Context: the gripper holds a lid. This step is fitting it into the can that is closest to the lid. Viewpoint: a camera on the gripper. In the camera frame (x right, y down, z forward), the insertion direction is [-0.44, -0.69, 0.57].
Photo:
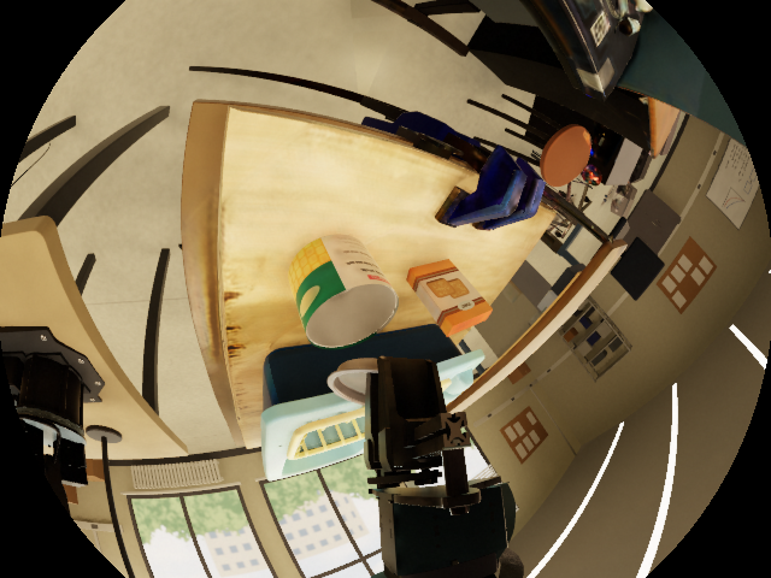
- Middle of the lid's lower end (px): [385, 380]
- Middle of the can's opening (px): [353, 318]
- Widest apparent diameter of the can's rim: 95 px
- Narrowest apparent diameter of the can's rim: 52 px
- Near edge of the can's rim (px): [339, 291]
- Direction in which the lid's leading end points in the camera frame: [0.14, -0.73, 0.67]
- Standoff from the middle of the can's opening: 46 mm
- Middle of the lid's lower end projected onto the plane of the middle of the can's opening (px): [355, 322]

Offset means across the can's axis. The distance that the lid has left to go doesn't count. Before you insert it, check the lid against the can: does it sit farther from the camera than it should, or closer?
Farther

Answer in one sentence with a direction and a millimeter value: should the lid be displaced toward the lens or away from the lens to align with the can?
It should be displaced 5 mm toward the lens.

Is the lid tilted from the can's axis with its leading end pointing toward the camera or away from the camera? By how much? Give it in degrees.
Away, 10 degrees

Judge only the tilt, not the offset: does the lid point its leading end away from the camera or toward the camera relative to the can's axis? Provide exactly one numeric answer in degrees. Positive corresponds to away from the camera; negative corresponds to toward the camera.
10
